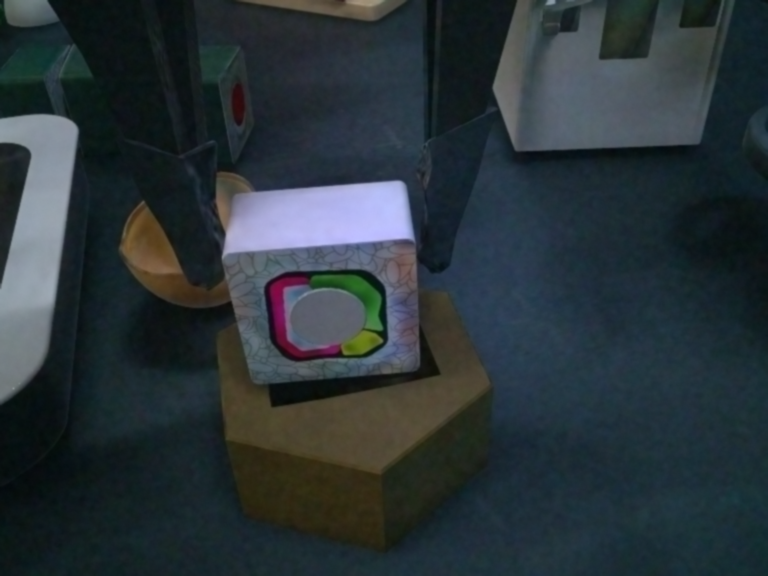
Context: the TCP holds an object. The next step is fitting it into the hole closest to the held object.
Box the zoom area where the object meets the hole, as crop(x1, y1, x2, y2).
crop(200, 130, 530, 460)
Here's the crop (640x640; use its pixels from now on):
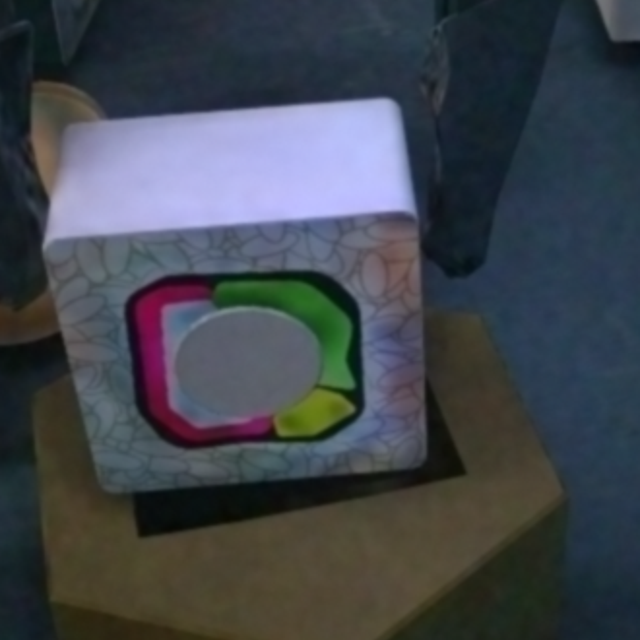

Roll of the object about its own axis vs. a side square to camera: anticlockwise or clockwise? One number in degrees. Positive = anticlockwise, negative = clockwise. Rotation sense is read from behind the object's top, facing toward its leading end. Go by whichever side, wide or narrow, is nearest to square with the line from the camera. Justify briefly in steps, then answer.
Across its leading end, its midline runs from (108, 429) to (418, 403)
Square to the camera, that would run from (108, 438) to (416, 394)
So it's rolled about 5° clockwise
Final answer: -5

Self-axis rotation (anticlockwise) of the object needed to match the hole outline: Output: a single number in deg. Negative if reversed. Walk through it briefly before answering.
Across its leading end, its midline runs from (108, 429) to (418, 403)
Matched to the hole, that would run from (108, 447) to (413, 385)
So it's rolled about 10° clockwise
Final answer: 10

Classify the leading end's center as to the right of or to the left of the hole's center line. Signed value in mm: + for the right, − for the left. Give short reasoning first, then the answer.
Leading end at (263, 416), hole at (286, 440)
Gap along the axis ≈ 4.3 mm
Pushed straight in, it lands at (266, 442)
Its miss has a component of 20.9 px to the left
Scale that way ≈ 8.3 px/mm
Offset = 20.9 / 8.3 = 2.5 mm
Final answer: -2.5

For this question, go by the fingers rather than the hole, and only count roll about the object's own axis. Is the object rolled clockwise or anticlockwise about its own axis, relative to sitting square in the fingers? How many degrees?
anticlockwise, 1°

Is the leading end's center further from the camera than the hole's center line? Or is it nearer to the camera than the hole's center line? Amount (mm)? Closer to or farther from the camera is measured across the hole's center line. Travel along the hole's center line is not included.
0.0 mm

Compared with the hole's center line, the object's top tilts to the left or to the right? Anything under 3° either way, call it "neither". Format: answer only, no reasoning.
neither

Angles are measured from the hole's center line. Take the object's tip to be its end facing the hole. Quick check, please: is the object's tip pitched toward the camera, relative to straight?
No

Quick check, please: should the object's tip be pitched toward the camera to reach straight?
Yes

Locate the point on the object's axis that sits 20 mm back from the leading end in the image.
(245, 286)

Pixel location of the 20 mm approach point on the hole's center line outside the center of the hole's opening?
(275, 310)

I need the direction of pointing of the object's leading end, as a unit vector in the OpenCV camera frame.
[0.06, 0.76, 0.65]

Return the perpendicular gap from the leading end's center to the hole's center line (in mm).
2.5 mm
